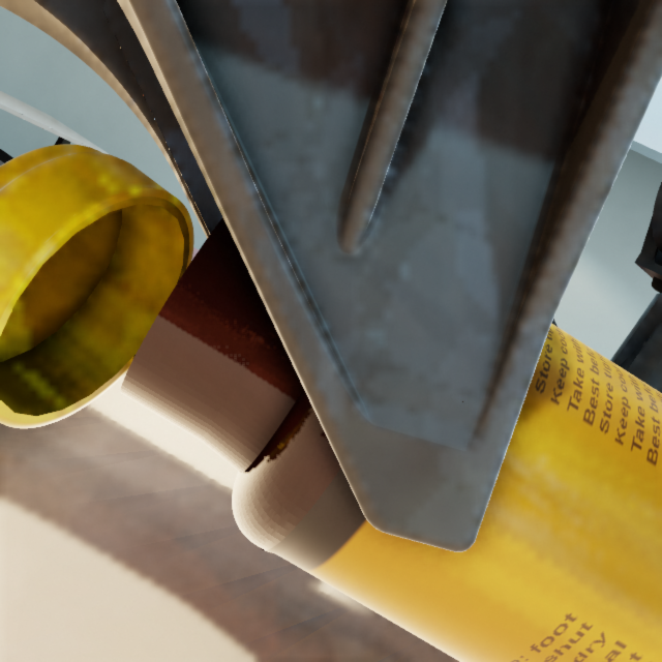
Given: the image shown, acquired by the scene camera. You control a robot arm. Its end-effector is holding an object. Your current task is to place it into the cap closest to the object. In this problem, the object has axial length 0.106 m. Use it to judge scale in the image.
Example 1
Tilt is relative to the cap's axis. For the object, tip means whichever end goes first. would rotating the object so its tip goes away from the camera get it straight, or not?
yes

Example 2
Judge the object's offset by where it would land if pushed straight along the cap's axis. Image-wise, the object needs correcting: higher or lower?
Lower

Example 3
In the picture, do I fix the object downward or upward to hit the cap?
Fix it downward in the picture.

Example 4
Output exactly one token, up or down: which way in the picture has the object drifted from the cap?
up
